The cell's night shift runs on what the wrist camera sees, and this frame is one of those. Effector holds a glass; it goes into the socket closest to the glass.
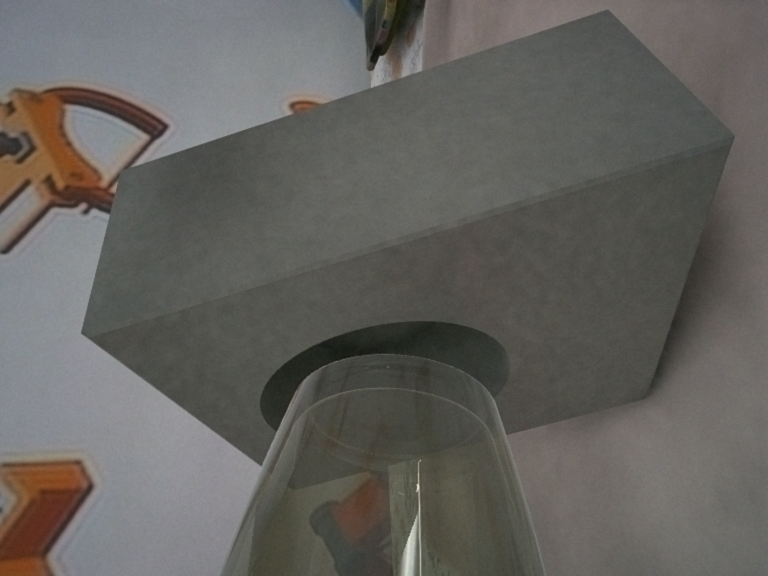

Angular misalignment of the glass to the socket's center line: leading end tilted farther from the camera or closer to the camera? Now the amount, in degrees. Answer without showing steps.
6 degrees farther

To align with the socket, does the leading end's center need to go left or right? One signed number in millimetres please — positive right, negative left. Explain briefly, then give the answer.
Leading end at (394, 412), socket at (388, 395)
Gap along the axis ≈ 7.0 mm
Pushed straight in, it lands at (390, 389)
Its miss has a component of 3.2 px right
Scale that way ≈ 3.58 px/mm
Offset = 3.2 / 3.58 = 0.9 mm
=> -0.9

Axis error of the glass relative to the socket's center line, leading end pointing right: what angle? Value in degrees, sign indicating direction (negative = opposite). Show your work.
Leading end at (394, 412)
30 mm back along its center line: (387, 528)
If it were straight, that would be at (417, 530)
The difference has a component of 29.0 px left
At about 4.33 px/mm, that's 29.0 / 4.33 = 6.7 mm
Its rear end leans asin(6.7 / 30) = 13° that way, so its leading end points right
=> +13

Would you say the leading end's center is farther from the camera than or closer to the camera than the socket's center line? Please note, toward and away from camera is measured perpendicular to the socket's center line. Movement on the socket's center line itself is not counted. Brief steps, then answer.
Leading end at (394, 412), socket at (388, 395)
Gap along the axis ≈ 7.0 mm
Pushed straight in, it lands at (390, 389)
Its miss has a component of 5.7 px closer to the camera
Scale that way ≈ 1.68 px/mm
Offset = 5.7 / 1.68 = 3.4 mm
=> closer
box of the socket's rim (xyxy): [260, 321, 509, 448]
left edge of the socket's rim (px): (264, 420)
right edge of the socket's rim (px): (509, 372)
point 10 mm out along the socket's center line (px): (394, 428)
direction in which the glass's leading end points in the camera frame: [0.07, -0.72, 0.69]
